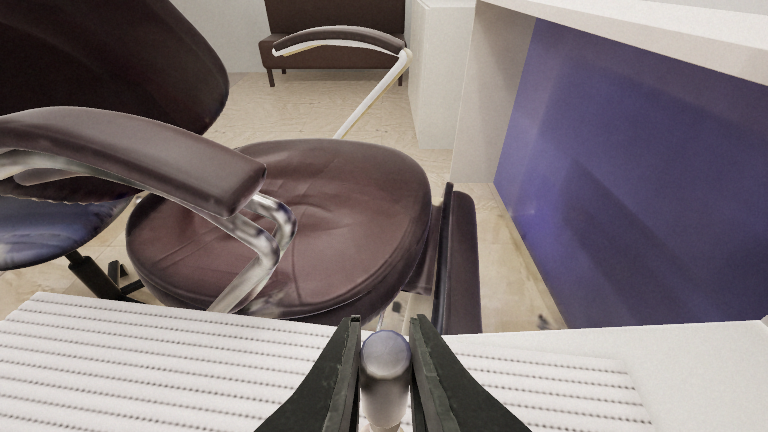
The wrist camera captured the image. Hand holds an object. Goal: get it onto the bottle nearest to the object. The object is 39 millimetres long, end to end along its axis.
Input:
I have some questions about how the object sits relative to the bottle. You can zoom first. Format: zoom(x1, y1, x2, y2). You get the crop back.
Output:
zoom(300, 292, 440, 432)
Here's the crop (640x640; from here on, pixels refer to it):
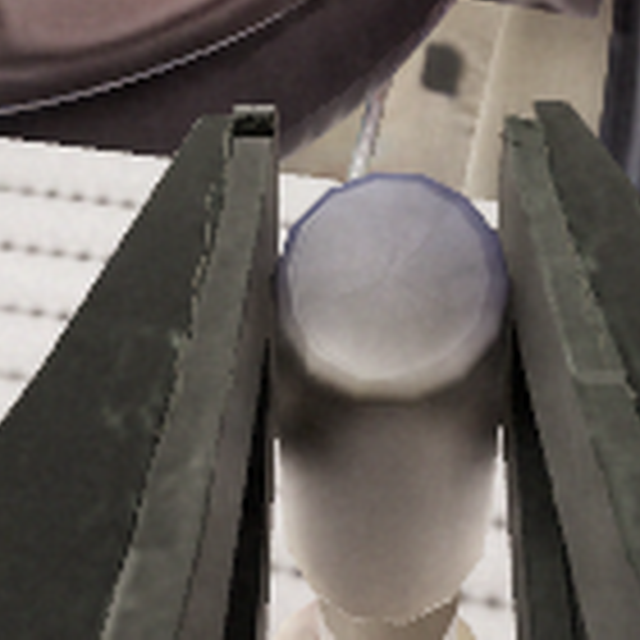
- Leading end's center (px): (386,507)
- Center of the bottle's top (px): (388,580)
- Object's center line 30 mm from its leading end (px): (390,337)
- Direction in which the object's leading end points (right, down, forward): [-0.01, 0.75, 0.66]
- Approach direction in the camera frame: [0.00, 0.78, 0.62]
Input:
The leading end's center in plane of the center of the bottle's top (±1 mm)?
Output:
No
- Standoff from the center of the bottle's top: 14.0 mm
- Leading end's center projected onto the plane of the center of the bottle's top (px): (386,577)
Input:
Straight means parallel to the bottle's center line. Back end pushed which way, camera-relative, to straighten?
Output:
Away from the camera.
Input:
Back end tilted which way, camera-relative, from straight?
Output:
Toward the camera.
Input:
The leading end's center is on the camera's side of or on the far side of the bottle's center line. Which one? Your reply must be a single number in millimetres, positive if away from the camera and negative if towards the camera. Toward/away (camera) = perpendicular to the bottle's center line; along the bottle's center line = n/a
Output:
0.2
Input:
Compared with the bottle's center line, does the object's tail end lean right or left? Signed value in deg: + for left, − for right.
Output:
0
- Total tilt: 3 degrees
